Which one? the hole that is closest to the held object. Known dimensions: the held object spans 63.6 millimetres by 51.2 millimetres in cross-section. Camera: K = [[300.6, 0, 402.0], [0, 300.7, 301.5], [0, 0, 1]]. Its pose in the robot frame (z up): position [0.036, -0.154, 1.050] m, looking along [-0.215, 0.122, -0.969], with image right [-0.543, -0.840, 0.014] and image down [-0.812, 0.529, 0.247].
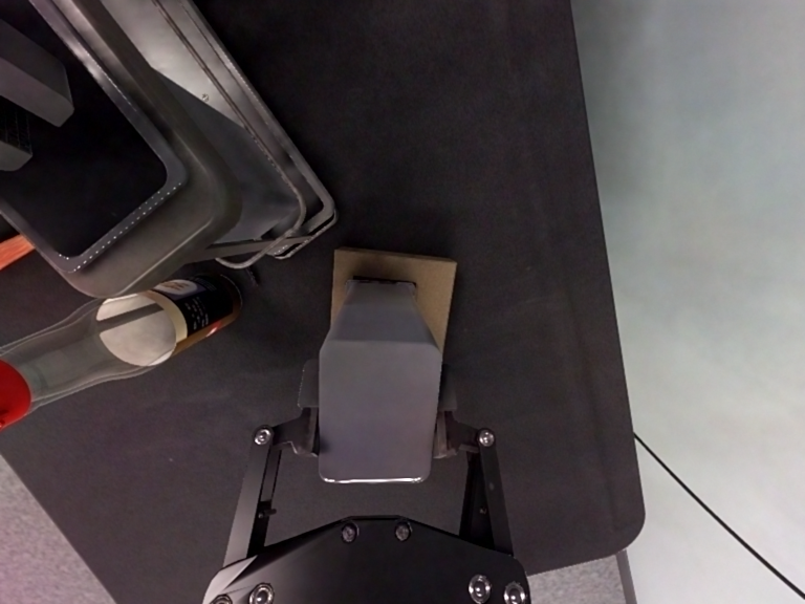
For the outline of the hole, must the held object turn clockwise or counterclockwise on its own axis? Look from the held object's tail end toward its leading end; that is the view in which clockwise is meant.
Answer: Clockwise
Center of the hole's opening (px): (379, 320)
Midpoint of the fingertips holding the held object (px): (379, 377)
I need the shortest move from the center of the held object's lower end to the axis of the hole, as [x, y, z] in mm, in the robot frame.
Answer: [-0.1, -0.7, 0.0]
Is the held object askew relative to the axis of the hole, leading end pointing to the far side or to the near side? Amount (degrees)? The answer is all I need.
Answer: 2° to the far side
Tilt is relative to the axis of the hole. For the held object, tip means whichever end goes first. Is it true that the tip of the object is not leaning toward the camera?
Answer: Yes
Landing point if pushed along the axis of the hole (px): (378, 321)
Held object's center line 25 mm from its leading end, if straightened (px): (376, 334)
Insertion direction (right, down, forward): [-0.01, -0.25, 0.97]
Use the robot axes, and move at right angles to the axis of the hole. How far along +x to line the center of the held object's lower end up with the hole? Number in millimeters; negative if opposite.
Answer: -0.1
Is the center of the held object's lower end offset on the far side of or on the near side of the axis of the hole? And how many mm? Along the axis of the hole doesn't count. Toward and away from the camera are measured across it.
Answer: 0.4 mm to the far side
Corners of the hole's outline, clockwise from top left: (347, 274), (419, 282), (409, 363), (342, 356)
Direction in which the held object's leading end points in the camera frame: [-0.08, -0.22, 0.97]
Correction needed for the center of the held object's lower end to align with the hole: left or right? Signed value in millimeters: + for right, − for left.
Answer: 0.5
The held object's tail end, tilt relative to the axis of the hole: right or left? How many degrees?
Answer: 3° right
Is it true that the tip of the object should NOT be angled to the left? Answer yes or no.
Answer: yes
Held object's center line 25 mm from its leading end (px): (378, 333)
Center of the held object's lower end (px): (378, 322)
